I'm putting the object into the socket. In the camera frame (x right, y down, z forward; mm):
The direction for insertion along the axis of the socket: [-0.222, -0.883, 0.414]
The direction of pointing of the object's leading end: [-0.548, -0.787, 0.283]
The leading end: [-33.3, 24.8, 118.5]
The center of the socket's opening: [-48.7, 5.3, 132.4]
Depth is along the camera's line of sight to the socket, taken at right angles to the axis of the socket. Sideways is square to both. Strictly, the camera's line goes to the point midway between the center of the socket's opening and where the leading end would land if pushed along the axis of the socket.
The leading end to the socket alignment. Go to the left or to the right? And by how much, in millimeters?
left, 8.5 mm
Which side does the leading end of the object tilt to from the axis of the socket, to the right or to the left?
left
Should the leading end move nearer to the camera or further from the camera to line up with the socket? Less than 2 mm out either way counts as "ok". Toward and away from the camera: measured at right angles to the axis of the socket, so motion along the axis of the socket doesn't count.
further
